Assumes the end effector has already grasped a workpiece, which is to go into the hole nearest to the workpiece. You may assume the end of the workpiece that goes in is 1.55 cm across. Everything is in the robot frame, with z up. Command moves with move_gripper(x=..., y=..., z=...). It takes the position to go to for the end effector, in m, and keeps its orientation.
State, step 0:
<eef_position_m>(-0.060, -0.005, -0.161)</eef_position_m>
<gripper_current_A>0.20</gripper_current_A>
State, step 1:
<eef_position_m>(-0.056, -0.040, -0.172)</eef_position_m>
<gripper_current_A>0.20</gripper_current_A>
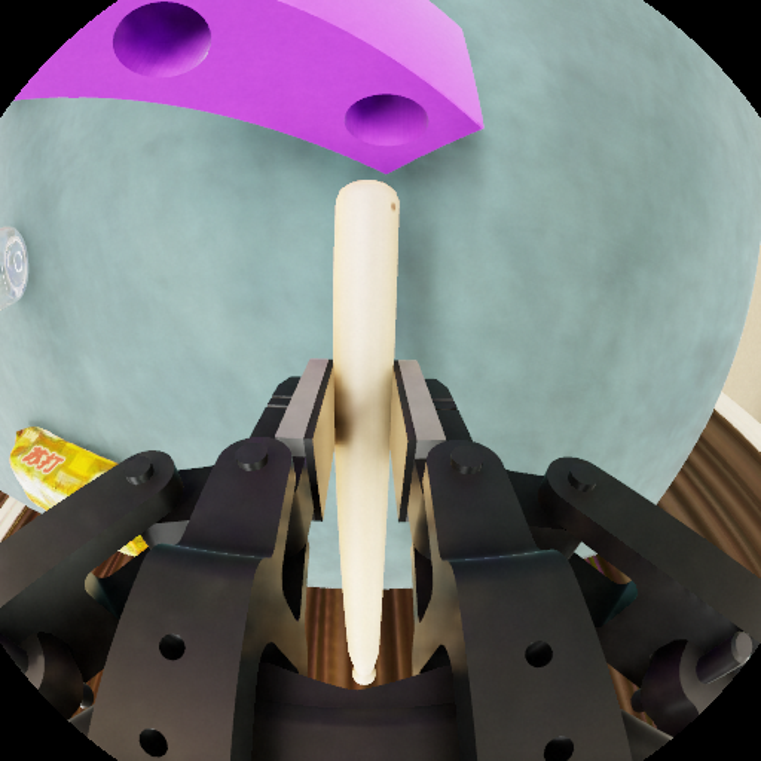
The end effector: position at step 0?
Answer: (-0.060, -0.005, -0.161)

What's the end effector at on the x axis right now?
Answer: -0.056 m
